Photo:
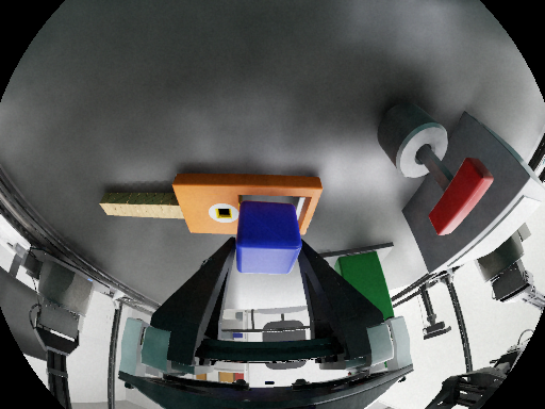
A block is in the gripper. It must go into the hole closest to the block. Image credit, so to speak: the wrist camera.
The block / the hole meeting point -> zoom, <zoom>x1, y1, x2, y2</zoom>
<zoom>180, 130, 360, 310</zoom>
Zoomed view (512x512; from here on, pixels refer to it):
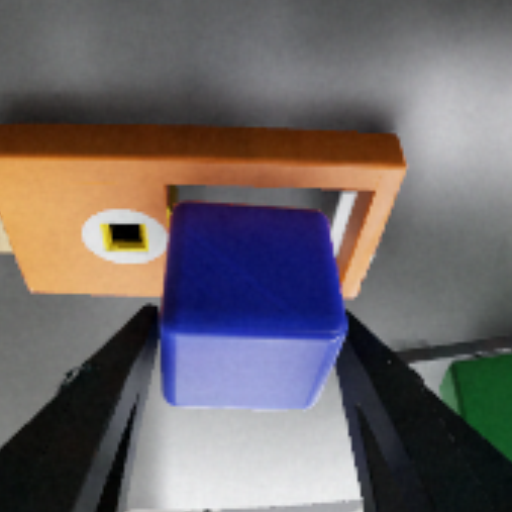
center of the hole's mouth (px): (263, 241)
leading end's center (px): (243, 250)
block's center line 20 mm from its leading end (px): (245, 307)
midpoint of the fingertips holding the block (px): (243, 314)
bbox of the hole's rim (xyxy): [164, 185, 374, 284]
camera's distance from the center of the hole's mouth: 16.4 cm
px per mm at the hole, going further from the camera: 2.1
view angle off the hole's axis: 52.3°
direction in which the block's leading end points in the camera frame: [-0.05, -0.68, 0.73]
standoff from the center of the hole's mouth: 5 mm
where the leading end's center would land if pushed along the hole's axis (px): (243, 236)

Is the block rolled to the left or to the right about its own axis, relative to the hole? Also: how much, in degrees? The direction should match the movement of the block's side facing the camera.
right, 2.5°

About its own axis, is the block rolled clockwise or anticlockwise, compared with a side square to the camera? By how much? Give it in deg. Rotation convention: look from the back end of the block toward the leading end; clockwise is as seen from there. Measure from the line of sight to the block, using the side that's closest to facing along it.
clockwise, 7.4°

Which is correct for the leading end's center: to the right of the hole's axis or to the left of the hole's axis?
left

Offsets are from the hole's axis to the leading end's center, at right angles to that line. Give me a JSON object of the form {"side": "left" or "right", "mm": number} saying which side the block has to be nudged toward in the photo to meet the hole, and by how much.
{"side": "right", "mm": 6}

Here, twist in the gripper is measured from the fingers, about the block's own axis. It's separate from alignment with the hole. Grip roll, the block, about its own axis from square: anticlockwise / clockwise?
clockwise

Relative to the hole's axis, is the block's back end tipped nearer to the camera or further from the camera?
nearer

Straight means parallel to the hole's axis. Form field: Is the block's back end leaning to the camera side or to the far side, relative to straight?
The back end leans 6.0° to the camera side.
